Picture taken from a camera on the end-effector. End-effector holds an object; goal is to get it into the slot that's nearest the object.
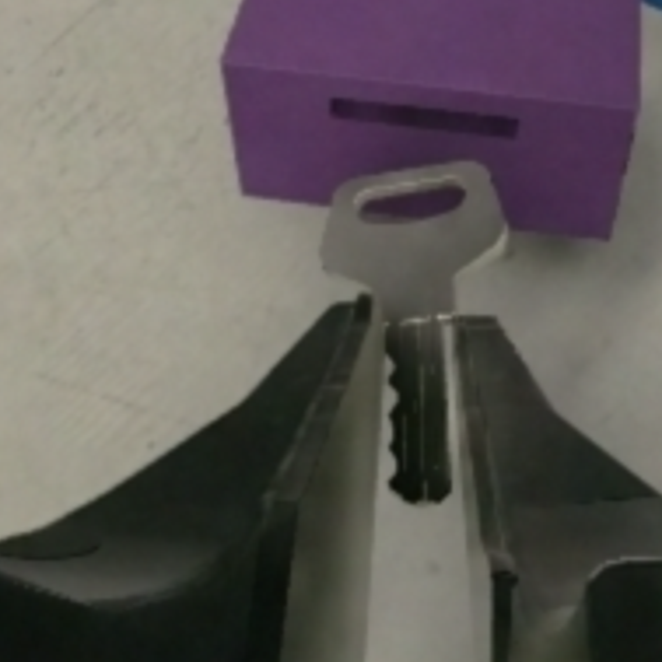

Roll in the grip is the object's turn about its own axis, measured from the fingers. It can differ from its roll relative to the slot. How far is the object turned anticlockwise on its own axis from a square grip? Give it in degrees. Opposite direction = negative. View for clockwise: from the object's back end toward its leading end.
9.5
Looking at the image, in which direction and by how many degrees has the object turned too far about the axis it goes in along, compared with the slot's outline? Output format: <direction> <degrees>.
counterclockwise 12.8
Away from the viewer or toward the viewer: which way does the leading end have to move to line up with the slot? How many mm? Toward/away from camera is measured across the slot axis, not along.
away, 2.0 mm
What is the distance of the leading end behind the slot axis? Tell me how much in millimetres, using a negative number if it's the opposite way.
-2.0
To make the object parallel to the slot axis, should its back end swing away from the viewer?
yes
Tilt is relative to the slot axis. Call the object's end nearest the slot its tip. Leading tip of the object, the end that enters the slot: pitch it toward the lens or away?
Toward the lens
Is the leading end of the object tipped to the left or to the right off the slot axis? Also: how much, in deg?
left, 9.2°
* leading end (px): (410, 172)
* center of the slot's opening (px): (423, 118)
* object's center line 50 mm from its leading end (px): (419, 503)
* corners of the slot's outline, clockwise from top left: (329, 96), (519, 118), (517, 139), (330, 117)
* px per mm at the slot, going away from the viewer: 4.5
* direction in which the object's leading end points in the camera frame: [-0.03, -0.74, 0.68]
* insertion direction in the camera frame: [0.13, -0.74, 0.66]
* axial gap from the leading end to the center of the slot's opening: 12.4 mm
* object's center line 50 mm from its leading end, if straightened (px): (347, 502)
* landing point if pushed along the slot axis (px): (423, 108)
